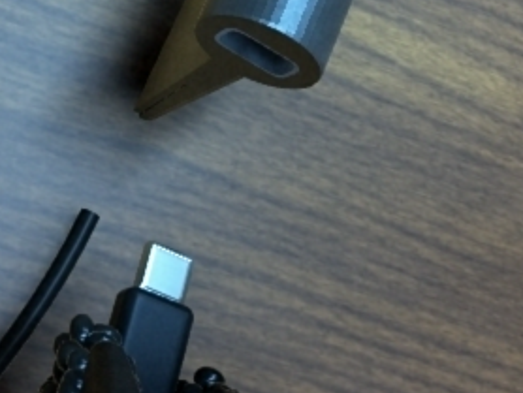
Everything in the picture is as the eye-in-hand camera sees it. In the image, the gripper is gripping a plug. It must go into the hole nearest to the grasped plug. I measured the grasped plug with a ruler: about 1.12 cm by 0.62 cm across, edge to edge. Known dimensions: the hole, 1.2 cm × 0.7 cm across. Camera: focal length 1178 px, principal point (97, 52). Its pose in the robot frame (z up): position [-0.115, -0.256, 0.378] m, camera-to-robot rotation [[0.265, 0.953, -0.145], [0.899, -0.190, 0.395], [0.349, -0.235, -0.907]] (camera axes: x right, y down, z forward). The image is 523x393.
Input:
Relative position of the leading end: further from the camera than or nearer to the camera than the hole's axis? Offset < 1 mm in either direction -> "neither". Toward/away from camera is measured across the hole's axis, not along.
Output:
Further
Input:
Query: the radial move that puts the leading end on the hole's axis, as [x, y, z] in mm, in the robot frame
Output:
[-0.3, -0.3, 1.8]
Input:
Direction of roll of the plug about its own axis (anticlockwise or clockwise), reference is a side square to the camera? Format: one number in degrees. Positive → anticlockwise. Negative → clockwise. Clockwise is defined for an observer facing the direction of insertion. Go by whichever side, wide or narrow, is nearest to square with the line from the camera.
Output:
-22
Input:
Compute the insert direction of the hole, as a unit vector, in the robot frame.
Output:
[-0.74, 0.67, 0.00]
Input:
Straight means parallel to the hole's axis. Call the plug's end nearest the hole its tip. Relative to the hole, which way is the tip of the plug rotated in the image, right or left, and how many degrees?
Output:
Left, 8 degrees
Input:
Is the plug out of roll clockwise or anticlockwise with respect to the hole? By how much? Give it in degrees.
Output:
2° clockwise
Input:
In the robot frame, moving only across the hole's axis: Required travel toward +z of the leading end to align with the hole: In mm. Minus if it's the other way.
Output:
+1.8
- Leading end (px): (171, 248)
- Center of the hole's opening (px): (256, 53)
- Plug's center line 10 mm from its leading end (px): (153, 313)
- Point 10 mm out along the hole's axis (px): (233, 107)
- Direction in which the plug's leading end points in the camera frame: [0.28, -0.86, 0.42]
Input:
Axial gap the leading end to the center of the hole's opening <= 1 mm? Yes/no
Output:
No
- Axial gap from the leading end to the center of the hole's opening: 33.7 mm
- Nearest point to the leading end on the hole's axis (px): (173, 246)
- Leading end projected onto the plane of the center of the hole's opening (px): (253, 57)
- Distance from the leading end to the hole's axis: 1.8 mm
